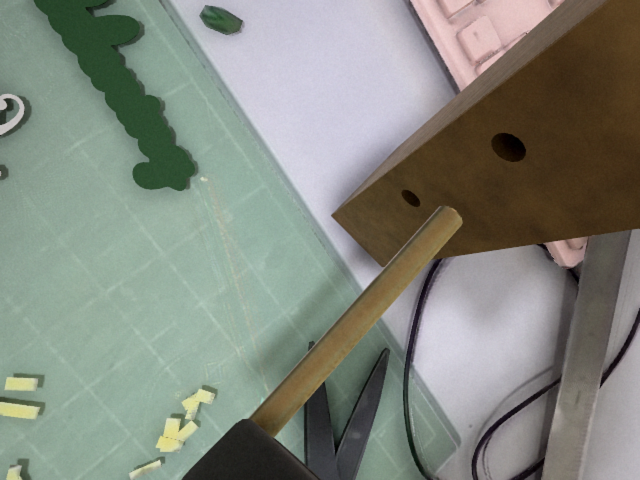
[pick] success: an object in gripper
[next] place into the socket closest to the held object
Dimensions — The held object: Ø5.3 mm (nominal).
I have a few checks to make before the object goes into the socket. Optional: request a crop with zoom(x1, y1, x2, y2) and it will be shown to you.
zoom(310, 90, 560, 340)
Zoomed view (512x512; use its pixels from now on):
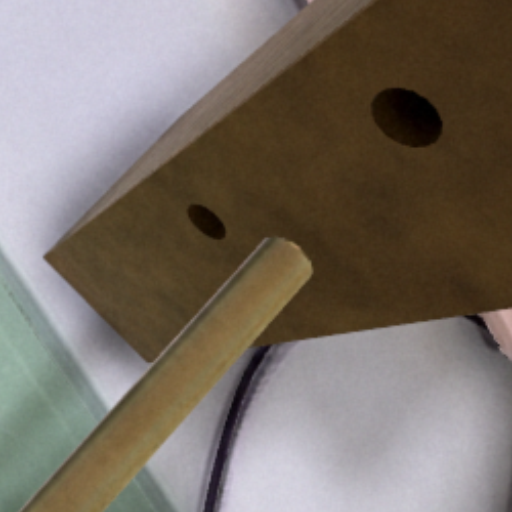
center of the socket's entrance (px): (405, 118)
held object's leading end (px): (291, 253)
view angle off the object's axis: 65°
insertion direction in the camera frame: [0.68, -0.70, 0.24]
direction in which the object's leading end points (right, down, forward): [0.68, -0.71, 0.16]
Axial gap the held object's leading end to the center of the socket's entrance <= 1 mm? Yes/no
no
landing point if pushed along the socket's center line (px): (389, 140)
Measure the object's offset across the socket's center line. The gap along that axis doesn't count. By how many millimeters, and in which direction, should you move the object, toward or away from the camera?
3.7 mm toward the camera
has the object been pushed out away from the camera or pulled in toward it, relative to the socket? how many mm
pushed out away from the camera, 3.7 mm
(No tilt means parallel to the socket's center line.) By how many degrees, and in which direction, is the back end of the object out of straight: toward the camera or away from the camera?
4°, away from the camera
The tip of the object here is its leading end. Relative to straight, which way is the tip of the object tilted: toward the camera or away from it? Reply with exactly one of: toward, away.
toward
